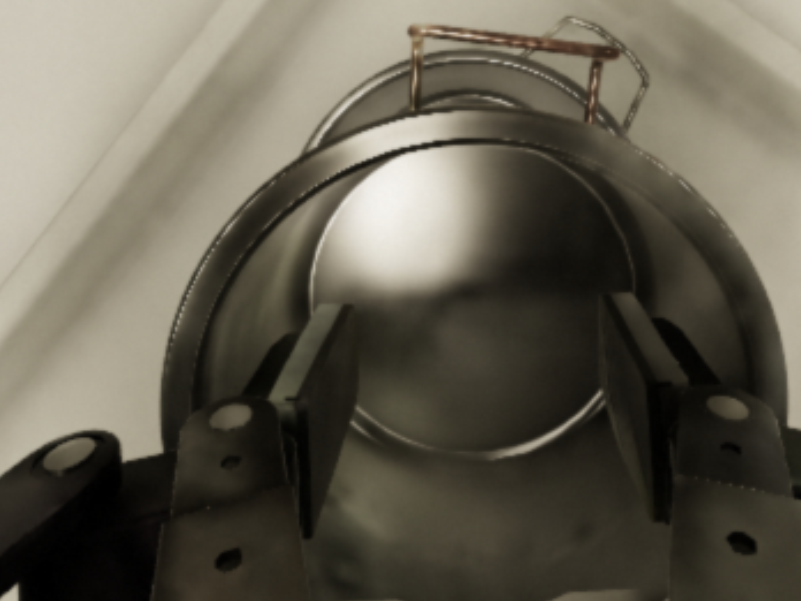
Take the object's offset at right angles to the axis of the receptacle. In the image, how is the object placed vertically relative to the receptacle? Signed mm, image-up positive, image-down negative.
-12.7 mm
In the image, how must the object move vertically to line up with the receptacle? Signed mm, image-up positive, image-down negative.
+12.7 mm
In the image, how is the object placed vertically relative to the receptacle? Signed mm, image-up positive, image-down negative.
-12.7 mm
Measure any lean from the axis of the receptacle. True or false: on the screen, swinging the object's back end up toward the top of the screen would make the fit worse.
False
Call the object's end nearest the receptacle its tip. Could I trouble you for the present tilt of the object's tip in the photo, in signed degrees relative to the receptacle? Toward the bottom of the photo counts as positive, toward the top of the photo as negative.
-11°
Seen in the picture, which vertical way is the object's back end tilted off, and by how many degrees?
Down, 11°
